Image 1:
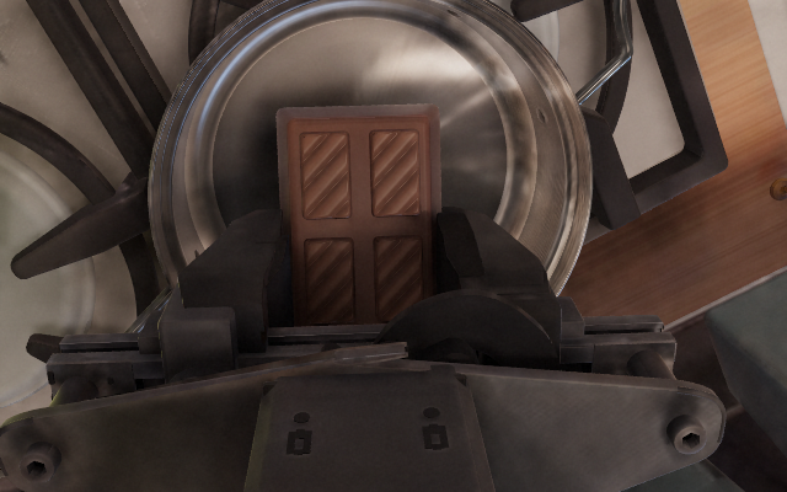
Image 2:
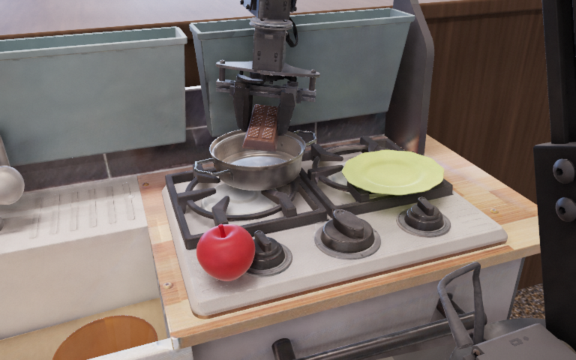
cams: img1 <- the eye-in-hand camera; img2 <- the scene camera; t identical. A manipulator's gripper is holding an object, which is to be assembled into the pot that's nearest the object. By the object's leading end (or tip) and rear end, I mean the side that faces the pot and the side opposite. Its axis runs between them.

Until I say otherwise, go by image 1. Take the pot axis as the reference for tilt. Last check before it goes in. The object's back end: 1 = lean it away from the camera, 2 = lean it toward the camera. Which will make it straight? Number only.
1

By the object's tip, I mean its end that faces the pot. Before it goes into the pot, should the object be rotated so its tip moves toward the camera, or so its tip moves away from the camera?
It should be rotated so its tip moves toward the camera.

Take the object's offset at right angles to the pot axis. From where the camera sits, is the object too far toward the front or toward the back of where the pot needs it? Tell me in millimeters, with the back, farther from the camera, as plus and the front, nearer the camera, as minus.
+8.3 mm

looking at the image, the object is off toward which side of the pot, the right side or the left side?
the left side

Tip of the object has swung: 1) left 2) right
2

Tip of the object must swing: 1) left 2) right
1
